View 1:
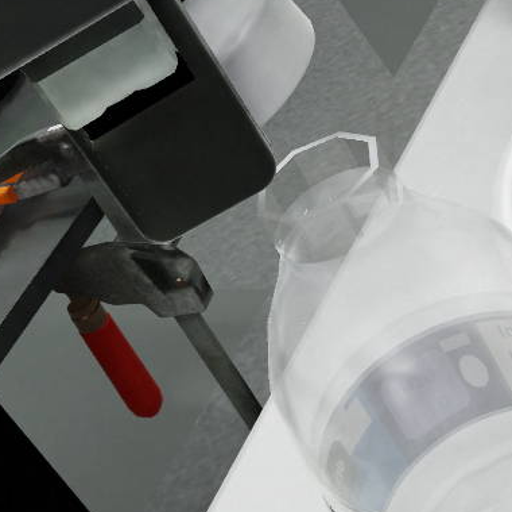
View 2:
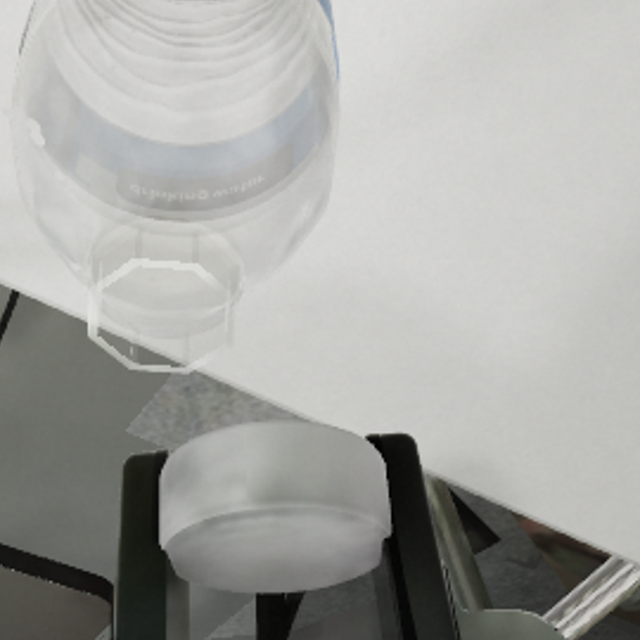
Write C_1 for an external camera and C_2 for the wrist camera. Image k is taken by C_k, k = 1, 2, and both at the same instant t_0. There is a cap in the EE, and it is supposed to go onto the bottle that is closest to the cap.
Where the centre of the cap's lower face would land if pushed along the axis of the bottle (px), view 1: [322, 229]
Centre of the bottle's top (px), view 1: [316, 177]
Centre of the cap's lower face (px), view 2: [271, 471]
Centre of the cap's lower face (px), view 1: [240, 91]
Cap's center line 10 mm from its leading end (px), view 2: [276, 542]
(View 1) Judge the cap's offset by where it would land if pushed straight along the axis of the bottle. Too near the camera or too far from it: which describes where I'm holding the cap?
Too near the camera.
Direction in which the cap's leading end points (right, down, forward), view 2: [-0.03, -0.87, 0.49]
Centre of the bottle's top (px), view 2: [163, 319]
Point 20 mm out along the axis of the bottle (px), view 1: [263, 87]
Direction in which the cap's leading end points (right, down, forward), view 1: [0.69, 0.60, 0.41]
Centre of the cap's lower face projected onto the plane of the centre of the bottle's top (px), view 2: [267, 322]
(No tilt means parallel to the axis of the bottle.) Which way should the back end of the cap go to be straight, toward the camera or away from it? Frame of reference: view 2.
Toward the camera, by 12.4°.
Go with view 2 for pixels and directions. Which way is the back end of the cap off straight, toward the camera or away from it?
Away from the camera, by 12.4°.
